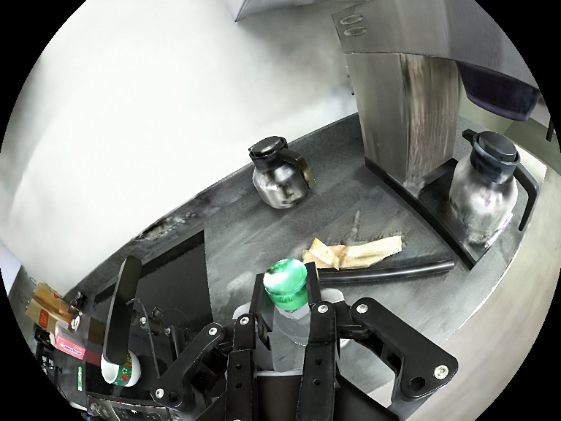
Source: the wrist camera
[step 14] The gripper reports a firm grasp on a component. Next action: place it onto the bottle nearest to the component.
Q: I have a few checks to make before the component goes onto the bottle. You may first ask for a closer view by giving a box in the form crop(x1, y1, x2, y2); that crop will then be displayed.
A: crop(260, 220, 360, 320)
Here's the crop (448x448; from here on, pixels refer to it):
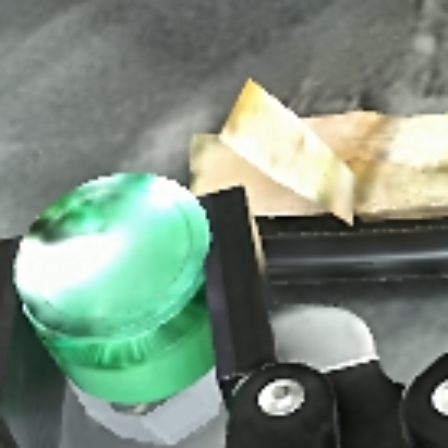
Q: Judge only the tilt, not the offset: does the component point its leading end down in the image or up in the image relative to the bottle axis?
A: down
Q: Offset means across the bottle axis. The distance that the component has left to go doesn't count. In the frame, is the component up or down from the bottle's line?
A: It's up from the line in the frame.
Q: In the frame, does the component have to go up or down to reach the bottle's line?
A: It has to go down in the frame.
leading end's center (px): (144, 321)
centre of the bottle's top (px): (133, 355)
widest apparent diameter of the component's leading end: 191 px
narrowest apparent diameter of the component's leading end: 151 px
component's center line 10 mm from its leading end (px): (126, 287)
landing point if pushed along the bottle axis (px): (158, 337)
